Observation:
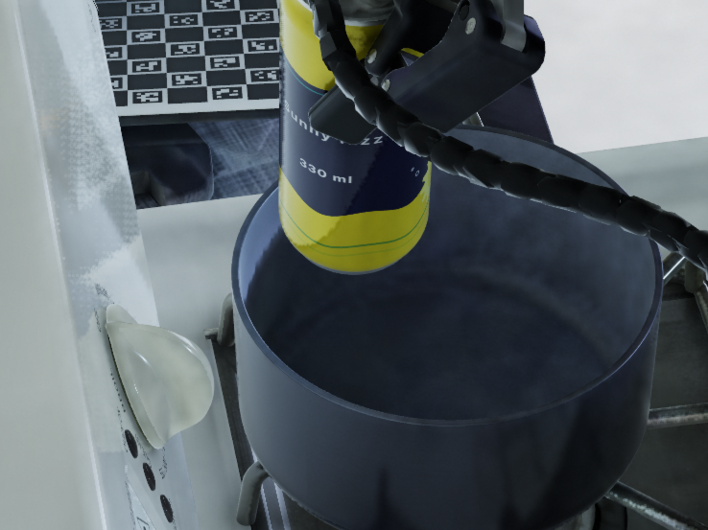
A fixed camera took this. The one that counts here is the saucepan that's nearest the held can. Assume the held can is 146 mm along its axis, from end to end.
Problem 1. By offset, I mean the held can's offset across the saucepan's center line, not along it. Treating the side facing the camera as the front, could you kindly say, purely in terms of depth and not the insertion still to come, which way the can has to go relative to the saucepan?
Toward the front
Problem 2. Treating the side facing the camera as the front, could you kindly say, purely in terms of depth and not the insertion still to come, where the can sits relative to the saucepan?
Behind it
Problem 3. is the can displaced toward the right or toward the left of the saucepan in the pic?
toward the left
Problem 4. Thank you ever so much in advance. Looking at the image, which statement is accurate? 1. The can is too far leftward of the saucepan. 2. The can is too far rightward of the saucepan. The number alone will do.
1
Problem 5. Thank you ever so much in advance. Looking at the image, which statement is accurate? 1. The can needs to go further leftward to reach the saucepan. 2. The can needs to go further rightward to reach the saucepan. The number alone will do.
2
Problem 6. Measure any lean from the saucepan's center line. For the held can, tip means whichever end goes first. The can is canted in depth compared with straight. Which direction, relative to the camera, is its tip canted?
Away from the camera
